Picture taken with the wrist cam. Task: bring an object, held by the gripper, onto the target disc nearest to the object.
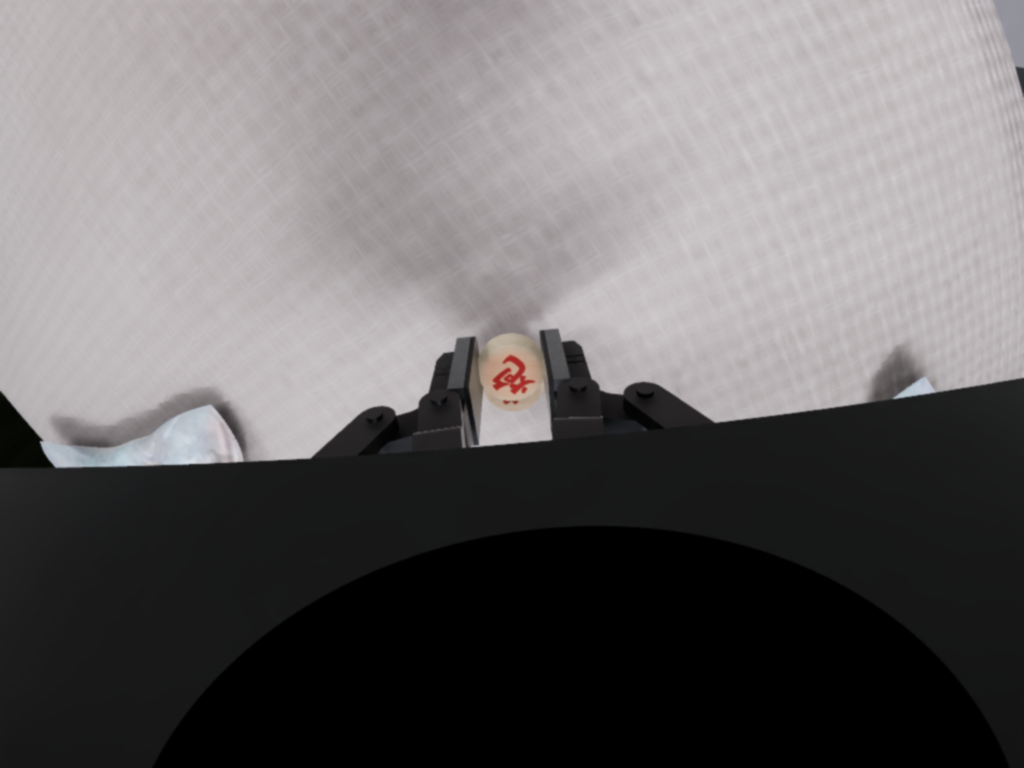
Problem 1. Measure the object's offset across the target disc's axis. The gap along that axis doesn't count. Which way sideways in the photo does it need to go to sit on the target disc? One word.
right
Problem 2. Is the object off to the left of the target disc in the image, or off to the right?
It's off to the left.
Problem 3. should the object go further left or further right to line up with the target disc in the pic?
further right
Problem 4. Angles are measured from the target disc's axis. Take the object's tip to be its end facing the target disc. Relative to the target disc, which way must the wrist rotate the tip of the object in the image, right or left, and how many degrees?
Right, 4 degrees
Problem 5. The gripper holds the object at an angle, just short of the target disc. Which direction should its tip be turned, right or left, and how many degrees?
Right, 4 degrees
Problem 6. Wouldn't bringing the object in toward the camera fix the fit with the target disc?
No
